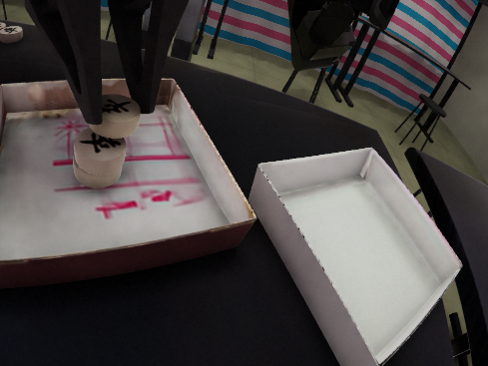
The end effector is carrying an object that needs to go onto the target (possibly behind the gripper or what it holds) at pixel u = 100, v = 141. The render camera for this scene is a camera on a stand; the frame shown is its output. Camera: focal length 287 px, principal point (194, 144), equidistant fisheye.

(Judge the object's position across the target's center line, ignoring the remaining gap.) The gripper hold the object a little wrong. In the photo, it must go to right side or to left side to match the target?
Left side
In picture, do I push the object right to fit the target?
No
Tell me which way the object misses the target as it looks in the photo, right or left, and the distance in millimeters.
Right, 6 millimeters
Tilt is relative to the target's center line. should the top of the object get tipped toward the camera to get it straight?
yes
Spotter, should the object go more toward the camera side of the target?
Yes
